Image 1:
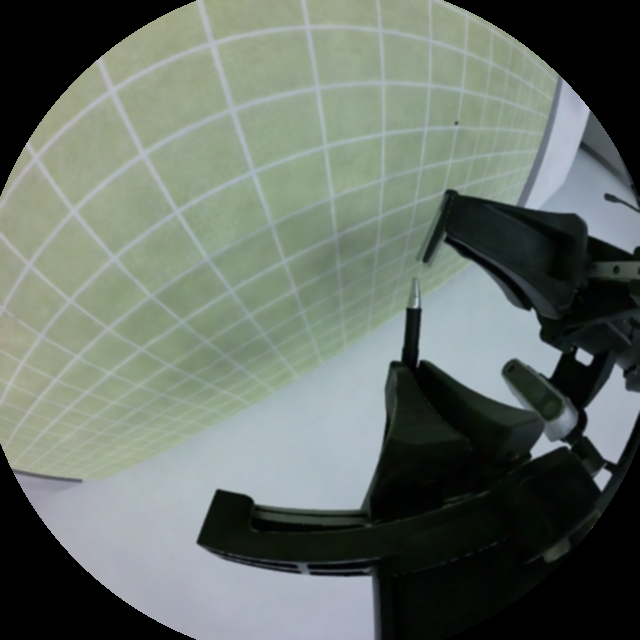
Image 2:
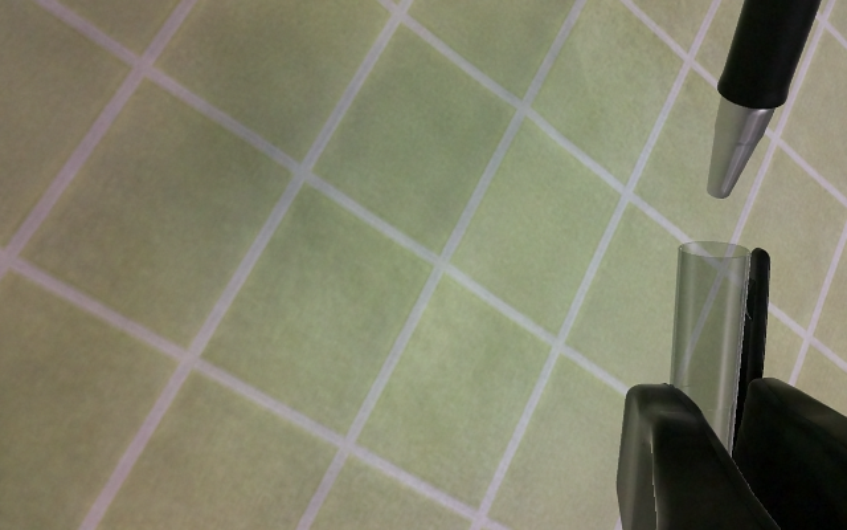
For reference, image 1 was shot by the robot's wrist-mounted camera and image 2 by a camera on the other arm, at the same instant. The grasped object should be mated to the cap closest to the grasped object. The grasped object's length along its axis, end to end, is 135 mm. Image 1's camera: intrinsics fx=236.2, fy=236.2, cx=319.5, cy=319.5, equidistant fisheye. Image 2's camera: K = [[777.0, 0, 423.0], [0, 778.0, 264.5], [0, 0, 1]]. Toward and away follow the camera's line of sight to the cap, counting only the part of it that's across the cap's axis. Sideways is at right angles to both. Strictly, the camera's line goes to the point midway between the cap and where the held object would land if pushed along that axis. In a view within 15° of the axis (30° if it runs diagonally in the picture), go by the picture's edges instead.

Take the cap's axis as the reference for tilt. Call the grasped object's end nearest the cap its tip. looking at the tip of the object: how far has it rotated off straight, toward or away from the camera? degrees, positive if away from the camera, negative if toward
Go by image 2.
+22°
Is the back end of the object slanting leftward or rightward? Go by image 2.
It slants rightward.
